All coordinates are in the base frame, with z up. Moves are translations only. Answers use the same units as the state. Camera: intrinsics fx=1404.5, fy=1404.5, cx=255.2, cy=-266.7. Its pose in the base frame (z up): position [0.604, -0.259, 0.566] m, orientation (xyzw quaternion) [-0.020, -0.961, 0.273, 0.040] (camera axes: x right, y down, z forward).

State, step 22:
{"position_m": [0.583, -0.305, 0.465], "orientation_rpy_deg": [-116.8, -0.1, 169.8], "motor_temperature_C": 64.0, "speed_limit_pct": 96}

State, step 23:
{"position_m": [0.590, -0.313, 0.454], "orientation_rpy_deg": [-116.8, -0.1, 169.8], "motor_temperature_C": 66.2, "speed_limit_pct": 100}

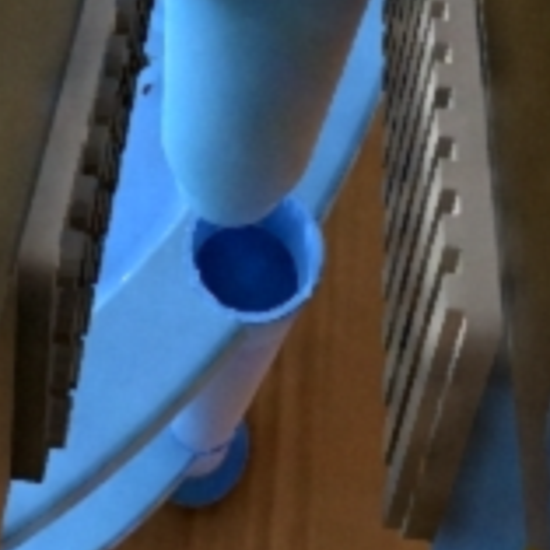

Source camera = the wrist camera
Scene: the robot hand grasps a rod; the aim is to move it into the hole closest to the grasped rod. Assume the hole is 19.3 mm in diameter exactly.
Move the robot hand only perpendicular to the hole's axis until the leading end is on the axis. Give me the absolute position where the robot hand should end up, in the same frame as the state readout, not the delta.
[0.586, -0.306, 0.454]
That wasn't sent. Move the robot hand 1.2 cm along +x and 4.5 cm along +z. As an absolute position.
[0.602, -0.313, 0.499]
